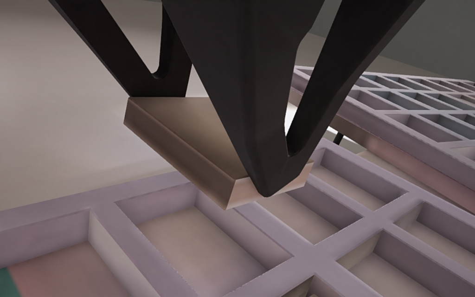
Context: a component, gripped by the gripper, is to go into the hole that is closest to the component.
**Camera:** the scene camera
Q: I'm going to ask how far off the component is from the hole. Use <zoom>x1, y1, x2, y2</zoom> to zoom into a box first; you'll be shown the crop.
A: <zoom>50, 7, 340, 297</zoom>
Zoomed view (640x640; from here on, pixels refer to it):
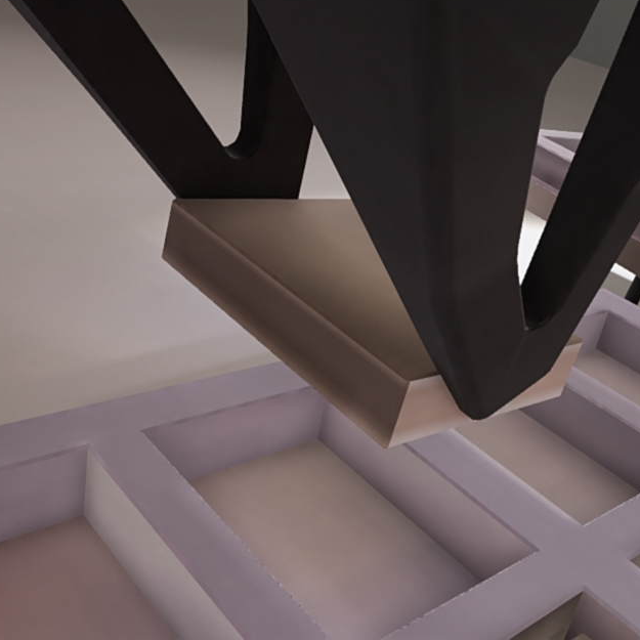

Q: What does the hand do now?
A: Swing the component's top 4.5 degrees left, pivoting on its lower end. Move the component 1.9 mm right and 1.5 mm away from the camera. Then guide it straight in.
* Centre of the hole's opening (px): (336, 490)
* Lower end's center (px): (358, 327)
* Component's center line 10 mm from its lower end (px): (376, 267)
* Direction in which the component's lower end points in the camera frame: [-0.29, 0.88, 0.38]
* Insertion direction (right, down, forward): [-0.21, 0.89, 0.41]
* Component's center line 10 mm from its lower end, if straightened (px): (370, 267)
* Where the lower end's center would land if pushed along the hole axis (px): (323, 493)
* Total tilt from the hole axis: 4.8 degrees
